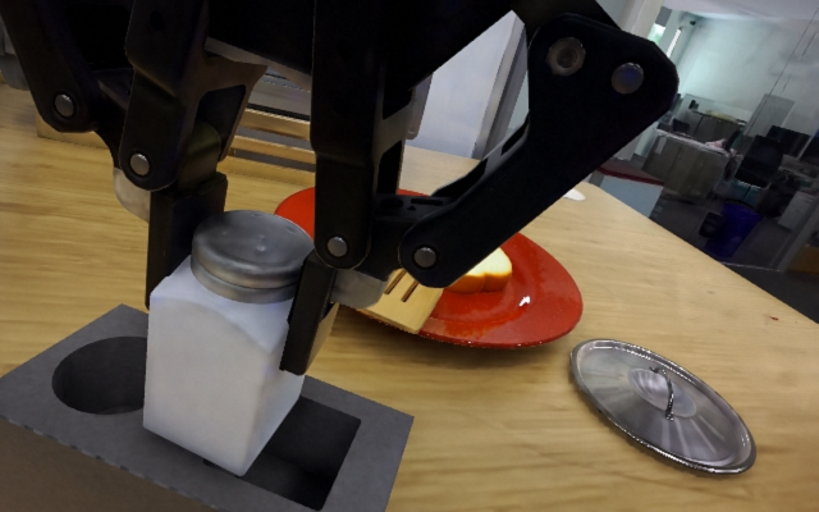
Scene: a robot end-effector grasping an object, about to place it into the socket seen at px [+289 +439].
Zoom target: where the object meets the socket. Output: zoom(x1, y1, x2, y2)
zoom(0, 62, 450, 512)
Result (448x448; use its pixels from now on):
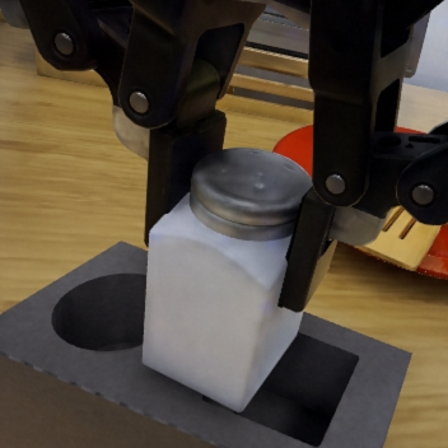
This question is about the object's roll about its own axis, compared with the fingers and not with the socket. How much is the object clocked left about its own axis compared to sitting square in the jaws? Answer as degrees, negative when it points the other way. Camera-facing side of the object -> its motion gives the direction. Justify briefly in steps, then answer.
Across its lower end, its midline runs from (180, 325) to (272, 371)
Square in the fingers, that would run from (179, 327) to (273, 369)
So it's rolled about 2° left
Answer: 2
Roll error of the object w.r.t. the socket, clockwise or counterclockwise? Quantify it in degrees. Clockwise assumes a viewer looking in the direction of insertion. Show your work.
Across its lower end, its midline runs from (180, 325) to (272, 371)
Matched to the socket, that would run from (179, 327) to (273, 369)
So it's rolled about 2° clockwise
Answer: Clockwise, 2°
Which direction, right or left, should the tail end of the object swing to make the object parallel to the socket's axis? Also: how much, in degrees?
Left, 2°
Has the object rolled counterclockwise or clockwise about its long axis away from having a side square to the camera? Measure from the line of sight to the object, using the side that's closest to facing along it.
Clockwise
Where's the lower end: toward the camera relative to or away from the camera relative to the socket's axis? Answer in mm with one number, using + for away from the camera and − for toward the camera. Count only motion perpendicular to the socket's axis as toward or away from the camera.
6.7
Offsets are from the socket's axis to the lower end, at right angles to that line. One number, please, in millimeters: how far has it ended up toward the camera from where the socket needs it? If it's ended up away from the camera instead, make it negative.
-6.7 mm
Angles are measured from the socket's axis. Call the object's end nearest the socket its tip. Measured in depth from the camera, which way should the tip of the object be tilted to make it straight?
Toward the camera
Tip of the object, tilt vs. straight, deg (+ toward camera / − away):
-4°
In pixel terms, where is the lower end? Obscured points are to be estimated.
(225, 348)
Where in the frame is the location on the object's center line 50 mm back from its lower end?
(248, 226)
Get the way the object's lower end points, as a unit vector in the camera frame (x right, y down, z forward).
[-0.31, 0.82, 0.48]
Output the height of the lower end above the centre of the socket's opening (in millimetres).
2.5 mm
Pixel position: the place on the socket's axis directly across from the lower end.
(289, 370)
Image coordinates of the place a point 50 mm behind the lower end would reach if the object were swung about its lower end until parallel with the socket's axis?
(244, 217)
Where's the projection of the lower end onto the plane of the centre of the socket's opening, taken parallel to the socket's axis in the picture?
(225, 353)
